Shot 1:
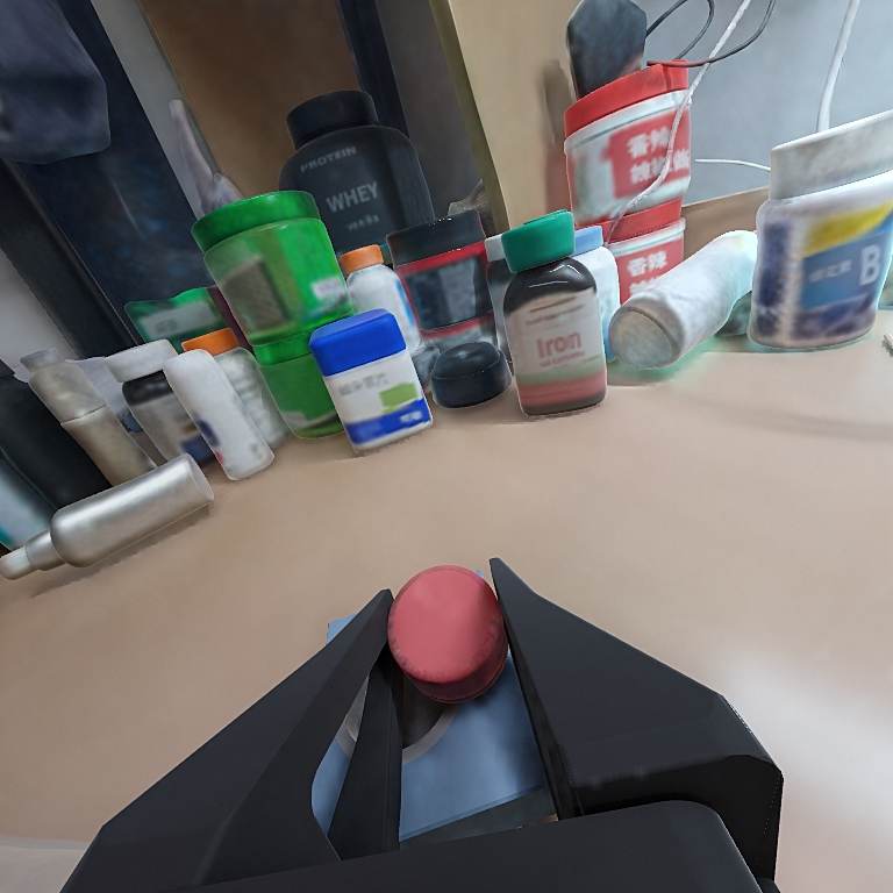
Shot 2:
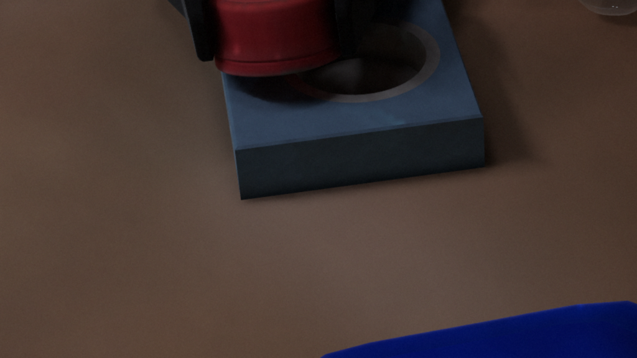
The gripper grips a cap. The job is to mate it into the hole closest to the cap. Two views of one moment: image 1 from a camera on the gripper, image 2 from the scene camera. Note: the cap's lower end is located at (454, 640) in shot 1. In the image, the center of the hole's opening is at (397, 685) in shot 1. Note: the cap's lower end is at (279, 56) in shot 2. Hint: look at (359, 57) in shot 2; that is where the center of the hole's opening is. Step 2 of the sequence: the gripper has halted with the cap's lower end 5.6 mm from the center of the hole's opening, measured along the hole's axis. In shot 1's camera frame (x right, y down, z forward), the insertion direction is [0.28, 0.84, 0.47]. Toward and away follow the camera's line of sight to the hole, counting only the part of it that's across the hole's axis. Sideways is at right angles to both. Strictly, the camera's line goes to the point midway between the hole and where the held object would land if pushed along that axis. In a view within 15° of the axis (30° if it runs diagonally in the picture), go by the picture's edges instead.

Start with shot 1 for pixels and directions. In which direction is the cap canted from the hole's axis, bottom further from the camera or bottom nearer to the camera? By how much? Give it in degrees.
further, 15°
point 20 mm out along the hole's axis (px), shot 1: (372, 644)
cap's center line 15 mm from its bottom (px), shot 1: (443, 620)
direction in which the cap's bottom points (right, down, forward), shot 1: [0.21, 0.70, 0.68]
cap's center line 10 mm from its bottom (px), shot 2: (274, 17)
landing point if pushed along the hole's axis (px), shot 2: (281, 75)
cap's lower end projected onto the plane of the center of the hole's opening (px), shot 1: (459, 651)
